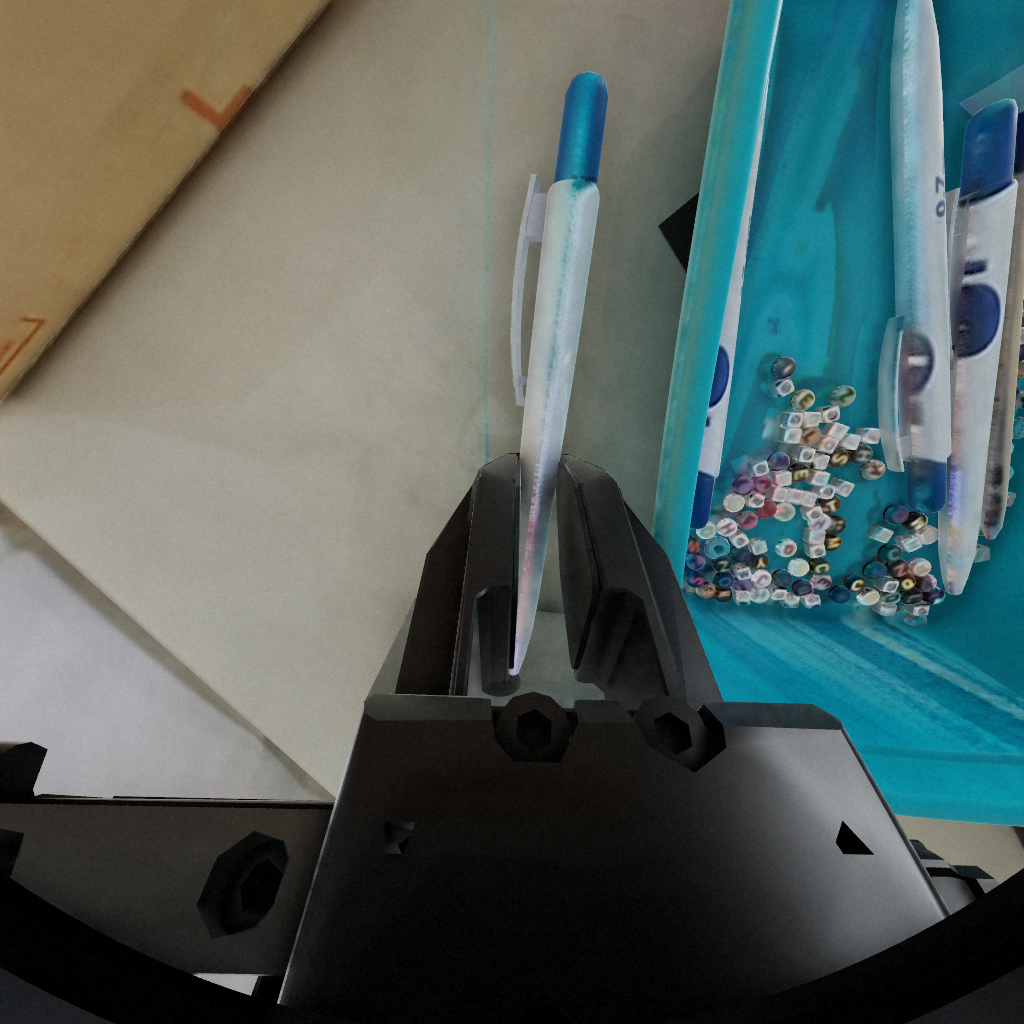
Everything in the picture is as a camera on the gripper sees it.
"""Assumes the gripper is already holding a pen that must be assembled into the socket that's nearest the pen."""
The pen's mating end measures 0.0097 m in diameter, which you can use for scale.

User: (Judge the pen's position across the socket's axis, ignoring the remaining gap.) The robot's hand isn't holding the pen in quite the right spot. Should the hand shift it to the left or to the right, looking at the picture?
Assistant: It should shift it to the left.
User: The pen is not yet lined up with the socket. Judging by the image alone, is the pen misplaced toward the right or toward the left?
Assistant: Toward the right
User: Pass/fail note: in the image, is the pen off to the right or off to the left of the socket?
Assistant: Off to the right
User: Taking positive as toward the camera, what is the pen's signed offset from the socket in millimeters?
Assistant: +3.9 mm
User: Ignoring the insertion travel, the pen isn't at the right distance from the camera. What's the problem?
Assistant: It's too close to the camera.
